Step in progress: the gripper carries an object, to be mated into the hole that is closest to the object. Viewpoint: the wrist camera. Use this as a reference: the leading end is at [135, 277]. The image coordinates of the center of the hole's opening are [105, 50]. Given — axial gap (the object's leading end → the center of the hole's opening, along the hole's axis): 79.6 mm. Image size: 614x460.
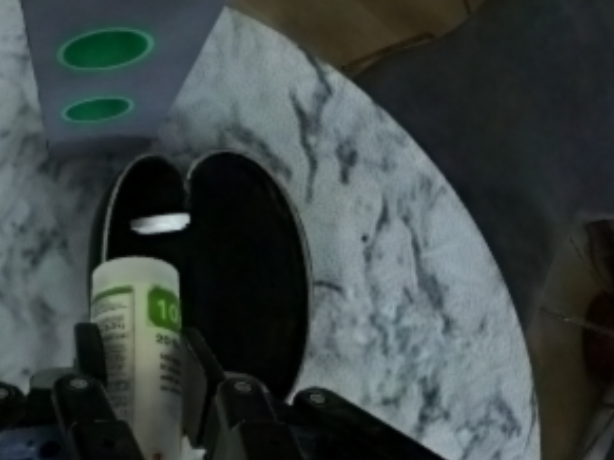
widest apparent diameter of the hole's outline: 86 px
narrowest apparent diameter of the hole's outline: 35 px
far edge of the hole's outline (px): [108, 66]
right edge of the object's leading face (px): [178, 275]
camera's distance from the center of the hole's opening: 19.6 cm
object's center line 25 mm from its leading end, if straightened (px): [144, 352]
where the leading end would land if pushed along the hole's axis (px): [98, 52]

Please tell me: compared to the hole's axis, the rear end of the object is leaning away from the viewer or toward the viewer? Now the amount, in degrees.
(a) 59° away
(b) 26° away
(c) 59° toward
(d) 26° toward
d

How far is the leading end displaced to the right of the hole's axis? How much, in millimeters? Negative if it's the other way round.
-2

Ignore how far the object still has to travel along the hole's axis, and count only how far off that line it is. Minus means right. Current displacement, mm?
2 mm

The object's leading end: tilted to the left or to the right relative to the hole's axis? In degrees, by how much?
6° right

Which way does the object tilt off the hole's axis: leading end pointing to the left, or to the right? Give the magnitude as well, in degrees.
6° right
